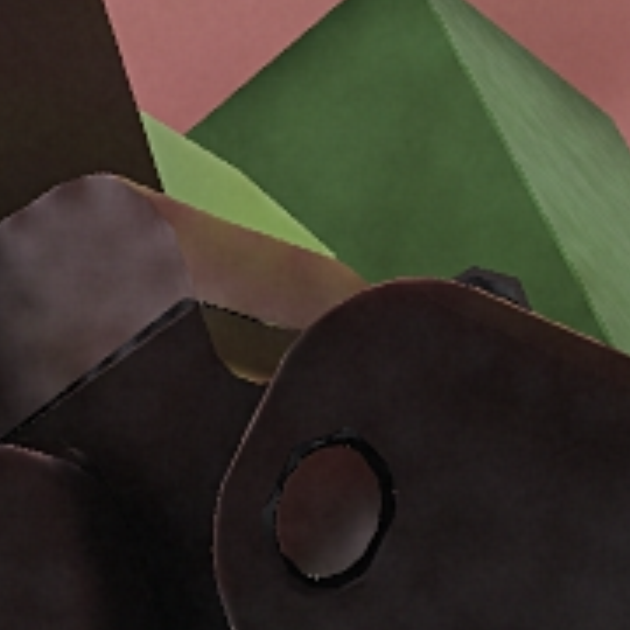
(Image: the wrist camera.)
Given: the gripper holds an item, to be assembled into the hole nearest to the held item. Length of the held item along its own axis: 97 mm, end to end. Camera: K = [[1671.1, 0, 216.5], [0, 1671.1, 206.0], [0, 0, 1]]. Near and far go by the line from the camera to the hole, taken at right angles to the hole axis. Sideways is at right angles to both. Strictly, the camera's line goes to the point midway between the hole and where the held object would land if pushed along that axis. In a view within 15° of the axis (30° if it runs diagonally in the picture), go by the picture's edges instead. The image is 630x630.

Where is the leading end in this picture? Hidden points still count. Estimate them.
(332, 261)
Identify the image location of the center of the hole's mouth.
(469, 336)
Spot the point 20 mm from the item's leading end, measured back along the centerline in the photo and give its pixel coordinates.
(177, 197)
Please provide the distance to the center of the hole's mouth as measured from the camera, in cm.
15.1 cm
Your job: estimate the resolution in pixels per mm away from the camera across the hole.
9.0
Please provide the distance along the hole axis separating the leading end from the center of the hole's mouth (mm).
18 mm
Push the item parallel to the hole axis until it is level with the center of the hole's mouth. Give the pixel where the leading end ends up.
(455, 329)
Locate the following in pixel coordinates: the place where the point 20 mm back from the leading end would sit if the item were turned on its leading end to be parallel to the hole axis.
(171, 172)
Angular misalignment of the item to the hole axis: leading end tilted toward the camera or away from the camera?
away
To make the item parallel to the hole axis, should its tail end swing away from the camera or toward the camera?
away
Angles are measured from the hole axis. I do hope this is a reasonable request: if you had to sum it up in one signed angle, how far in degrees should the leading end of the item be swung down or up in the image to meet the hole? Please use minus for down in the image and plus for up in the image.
-4.1°
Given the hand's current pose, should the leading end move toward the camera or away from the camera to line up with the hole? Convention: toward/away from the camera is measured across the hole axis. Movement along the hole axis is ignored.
toward
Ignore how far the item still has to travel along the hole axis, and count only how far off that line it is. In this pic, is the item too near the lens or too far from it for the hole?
Too far
